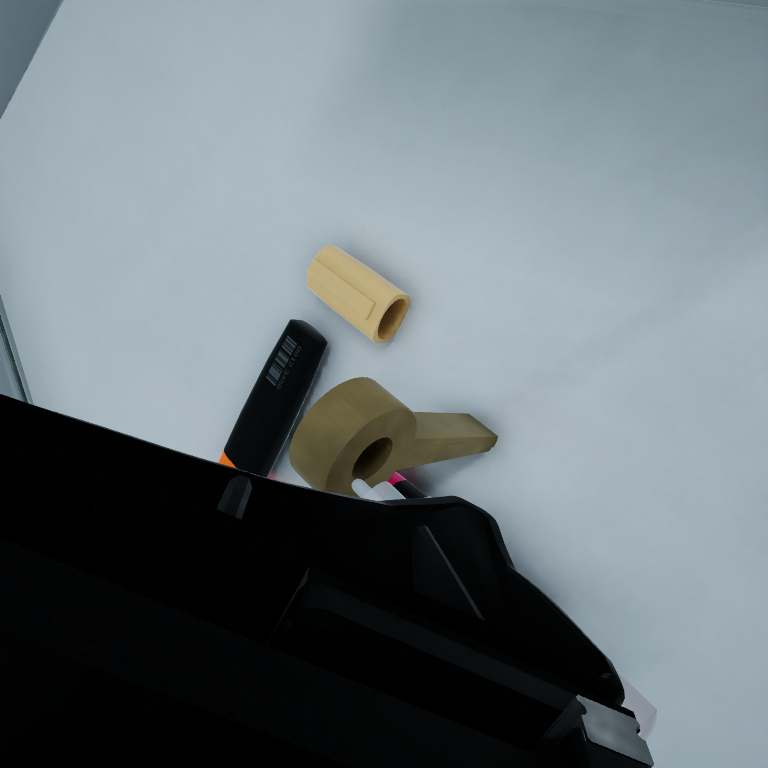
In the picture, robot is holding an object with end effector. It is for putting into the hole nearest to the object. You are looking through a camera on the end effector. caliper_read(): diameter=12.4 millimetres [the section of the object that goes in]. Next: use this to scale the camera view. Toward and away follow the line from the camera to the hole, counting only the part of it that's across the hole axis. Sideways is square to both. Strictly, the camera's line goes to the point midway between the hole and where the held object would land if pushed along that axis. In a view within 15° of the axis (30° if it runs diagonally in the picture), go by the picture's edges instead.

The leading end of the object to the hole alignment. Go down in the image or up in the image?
Up

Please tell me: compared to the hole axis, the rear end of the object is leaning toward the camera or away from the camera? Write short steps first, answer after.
If it were straight, the object would be seen about 63° from end-on
It's seen about 67° from end-on
Its rear end leans 67 - 63 = 4° away from the camera, so its leading end points toward the camera
Answer: Away

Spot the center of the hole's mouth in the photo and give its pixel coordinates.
[372, 459]

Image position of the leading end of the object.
[353, 481]

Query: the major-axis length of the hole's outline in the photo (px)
54 px

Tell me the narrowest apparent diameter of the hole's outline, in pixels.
24 px

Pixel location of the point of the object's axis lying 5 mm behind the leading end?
[366, 493]

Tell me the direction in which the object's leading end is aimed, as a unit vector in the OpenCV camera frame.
[-0.68, -0.58, 0.45]

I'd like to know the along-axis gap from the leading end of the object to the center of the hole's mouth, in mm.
0.4 mm

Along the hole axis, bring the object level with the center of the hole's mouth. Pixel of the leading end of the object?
[352, 480]
